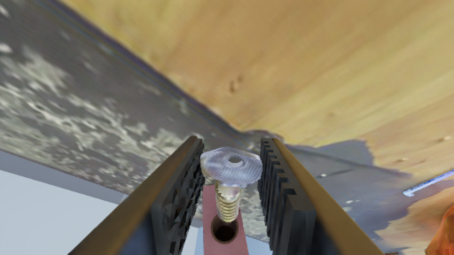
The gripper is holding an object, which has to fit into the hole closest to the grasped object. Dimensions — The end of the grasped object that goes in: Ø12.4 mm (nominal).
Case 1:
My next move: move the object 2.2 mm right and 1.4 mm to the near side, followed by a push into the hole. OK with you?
Not yet. That move goes the wrong way. Shift the object 2.2 mm left and 1.4 mm to the near side. Then slide it straight in.
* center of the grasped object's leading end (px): [227, 211]
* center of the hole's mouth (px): [224, 226]
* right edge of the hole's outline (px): [236, 226]
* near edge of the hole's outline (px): [224, 241]
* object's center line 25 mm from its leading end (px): [228, 189]
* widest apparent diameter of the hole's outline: 28 px
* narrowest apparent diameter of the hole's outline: 24 px
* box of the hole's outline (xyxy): [212, 213, 236, 241]
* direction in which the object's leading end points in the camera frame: [0.00, 0.75, 0.66]
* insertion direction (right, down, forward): [0.01, 0.75, 0.66]
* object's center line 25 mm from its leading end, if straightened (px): [227, 190]
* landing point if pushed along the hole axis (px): [227, 224]
